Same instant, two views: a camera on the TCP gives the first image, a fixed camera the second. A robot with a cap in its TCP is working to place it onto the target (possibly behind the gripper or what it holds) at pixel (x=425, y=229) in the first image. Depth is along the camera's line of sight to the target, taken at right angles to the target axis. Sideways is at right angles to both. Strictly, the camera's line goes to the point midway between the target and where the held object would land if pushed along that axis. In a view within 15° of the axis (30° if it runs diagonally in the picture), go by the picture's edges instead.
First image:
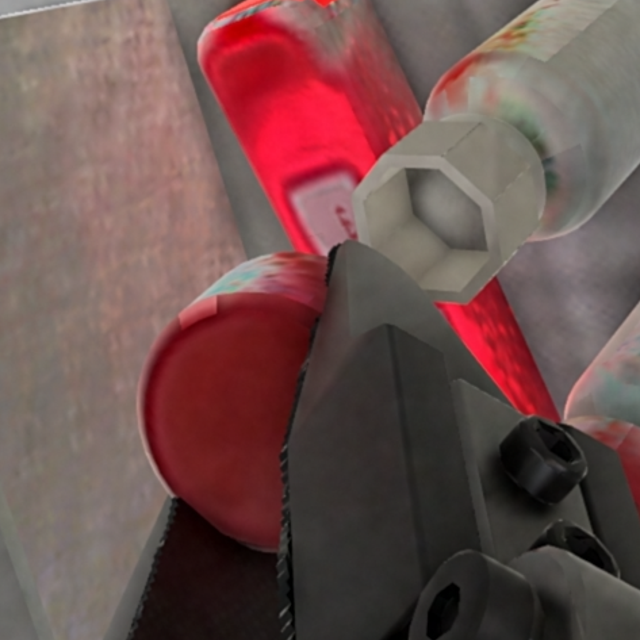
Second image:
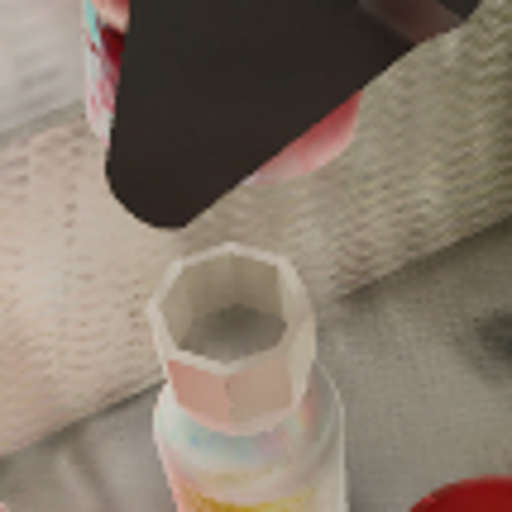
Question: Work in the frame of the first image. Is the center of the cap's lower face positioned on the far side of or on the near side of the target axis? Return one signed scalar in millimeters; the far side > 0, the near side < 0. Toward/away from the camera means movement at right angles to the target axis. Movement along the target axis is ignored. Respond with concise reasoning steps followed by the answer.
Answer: The first image: leading end at [306, 372], target at [425, 229]
The second image: leading end at [219, 113], target at [228, 305]
Let g be the gap along the axis, d the offset away from the first image's camera, and s the offset downward in the first image
s ≈ 2.1 mm
In the first image it looks 16.6 mm out along the axis: 0.6 g + 0.8 d - 0.01 s = 16.6
In the second image it looks 16.3 mm out along the axis: 0.6 g - 0.64 d - 0.49 s = 16.3
Solving: g = 28.4 mm, d = -0.5 mm
=> -0.5
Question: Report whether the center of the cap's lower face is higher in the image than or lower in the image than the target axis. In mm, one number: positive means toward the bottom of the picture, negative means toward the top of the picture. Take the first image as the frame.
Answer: 2.1
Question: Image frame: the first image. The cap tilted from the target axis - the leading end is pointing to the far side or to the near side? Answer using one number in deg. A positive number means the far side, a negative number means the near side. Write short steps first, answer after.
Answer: If it were straight, the cap would be seen about 43° from end-on
It's seen about 28° from end-on
Its rear end leans 43 - 28 = 15° to the near side, so its leading end points to the far side
=> 15
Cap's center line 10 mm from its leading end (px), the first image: [270, 415]
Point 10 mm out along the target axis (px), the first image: [381, 270]
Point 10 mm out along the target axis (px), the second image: [218, 246]
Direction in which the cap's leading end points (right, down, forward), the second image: [-0.02, 0.80, 0.60]
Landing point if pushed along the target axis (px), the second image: [248, 308]
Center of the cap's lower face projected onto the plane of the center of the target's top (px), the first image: [442, 241]
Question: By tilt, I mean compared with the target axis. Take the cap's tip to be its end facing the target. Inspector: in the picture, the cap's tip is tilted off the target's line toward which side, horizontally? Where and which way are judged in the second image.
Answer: Left
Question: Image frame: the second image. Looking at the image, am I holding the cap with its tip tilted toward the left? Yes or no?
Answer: Yes
